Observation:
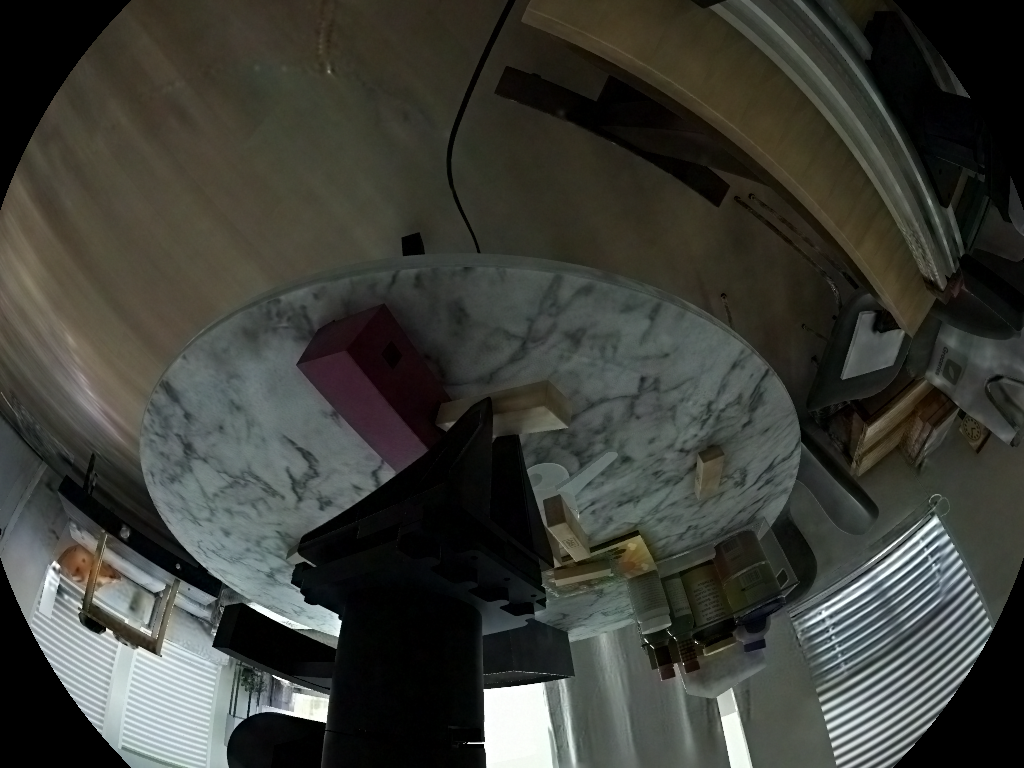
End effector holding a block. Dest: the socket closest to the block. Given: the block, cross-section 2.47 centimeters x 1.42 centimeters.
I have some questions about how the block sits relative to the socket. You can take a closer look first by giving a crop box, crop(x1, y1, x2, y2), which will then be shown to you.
crop(430, 300, 640, 510)
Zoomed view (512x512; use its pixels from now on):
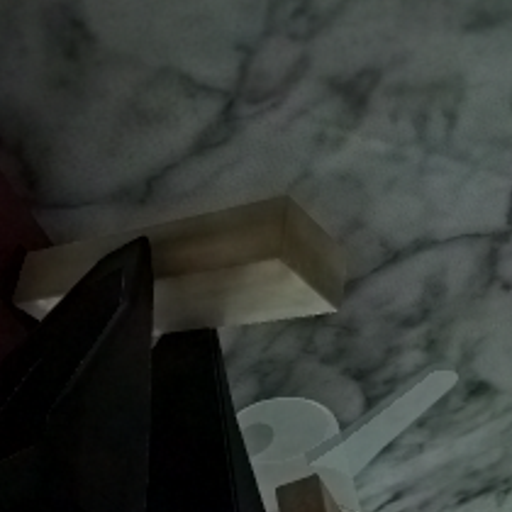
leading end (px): (51, 299)
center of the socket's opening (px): (33, 300)
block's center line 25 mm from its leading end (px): (126, 287)
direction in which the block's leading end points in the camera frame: [-0.79, 0.18, 0.58]
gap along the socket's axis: 5.8 mm
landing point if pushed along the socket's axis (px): (33, 300)
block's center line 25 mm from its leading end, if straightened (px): (137, 294)
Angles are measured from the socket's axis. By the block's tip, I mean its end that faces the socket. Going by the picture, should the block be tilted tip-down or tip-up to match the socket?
tip-up
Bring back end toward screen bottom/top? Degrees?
Toward screen bottom, 4.3°
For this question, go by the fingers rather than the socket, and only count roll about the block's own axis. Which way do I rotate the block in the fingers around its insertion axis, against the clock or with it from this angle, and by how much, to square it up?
With the clock, 14.0°
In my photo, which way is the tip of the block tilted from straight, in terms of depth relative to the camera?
Away from the camera
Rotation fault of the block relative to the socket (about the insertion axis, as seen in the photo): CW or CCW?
CCW
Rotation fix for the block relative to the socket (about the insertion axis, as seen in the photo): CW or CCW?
CW
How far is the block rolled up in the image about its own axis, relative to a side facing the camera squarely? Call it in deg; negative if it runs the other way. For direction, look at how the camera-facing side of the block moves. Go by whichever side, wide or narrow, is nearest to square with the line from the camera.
33.2
